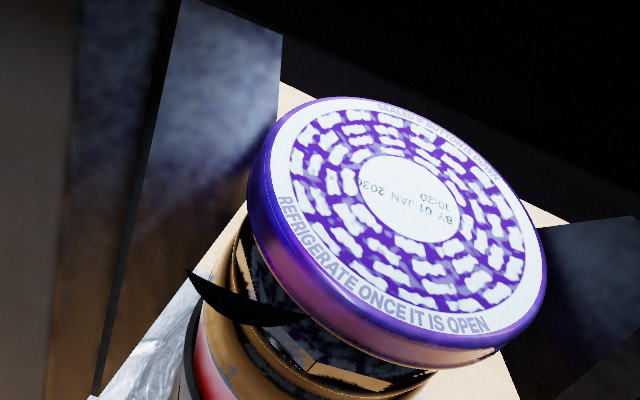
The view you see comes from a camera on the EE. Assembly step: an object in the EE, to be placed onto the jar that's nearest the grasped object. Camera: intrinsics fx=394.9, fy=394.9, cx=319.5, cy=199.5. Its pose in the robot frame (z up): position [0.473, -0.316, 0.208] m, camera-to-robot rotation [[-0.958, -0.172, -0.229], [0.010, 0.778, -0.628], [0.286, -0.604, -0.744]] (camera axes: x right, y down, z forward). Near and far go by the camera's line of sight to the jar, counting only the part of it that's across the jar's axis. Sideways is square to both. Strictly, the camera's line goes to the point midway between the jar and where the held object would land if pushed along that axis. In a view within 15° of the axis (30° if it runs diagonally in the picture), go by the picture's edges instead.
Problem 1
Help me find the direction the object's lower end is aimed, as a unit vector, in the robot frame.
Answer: [0.05, 0.05, -1.00]

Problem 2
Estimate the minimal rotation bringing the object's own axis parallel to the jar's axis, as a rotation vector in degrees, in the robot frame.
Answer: [-3, 3, 0]

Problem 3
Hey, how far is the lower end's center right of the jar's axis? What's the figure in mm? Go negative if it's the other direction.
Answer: 0.5

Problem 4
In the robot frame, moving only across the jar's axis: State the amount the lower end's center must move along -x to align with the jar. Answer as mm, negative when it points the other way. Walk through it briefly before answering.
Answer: Move right ≈ -0.5 mm, along [-0.82, 0.57, 0.00]
Move farther from the camera ≈ -3.5 mm, along [-0.57, -0.82, 0.00]
x: -0.5 × -0.82 + -3.5 × -0.57 = 2.4 mm
=> -2.4

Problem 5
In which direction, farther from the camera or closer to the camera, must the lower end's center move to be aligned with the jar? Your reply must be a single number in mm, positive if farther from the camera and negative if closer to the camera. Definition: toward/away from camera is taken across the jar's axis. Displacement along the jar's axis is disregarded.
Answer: -3.5

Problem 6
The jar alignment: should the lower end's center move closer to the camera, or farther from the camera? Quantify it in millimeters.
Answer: closer, 3.5 mm

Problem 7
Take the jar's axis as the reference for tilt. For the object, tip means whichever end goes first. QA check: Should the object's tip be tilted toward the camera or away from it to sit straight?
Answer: The tip should be tilted 4° away from the camera.

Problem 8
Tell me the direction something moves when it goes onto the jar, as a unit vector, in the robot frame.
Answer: [0.00, 0.00, -1.00]

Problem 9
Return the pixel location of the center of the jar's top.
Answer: x=367, y=247

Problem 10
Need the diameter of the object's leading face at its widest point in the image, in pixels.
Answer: 311 px

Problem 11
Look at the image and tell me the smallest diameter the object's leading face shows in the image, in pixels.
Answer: 207 px

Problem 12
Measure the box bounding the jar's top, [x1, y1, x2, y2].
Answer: [242, 157, 481, 379]

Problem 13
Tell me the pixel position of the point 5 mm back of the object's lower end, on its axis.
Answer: x=402, y=204

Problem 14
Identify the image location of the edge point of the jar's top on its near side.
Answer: x=295, y=346

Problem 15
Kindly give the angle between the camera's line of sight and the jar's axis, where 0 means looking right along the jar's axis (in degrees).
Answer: 40 deg

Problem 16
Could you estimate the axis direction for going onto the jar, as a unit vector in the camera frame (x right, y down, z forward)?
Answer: [-0.29, 0.60, 0.74]

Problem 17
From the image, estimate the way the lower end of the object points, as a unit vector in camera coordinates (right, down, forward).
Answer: [-0.34, 0.63, 0.70]

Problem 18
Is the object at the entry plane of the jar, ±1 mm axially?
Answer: no

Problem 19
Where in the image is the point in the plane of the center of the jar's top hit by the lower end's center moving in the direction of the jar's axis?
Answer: x=376, y=240
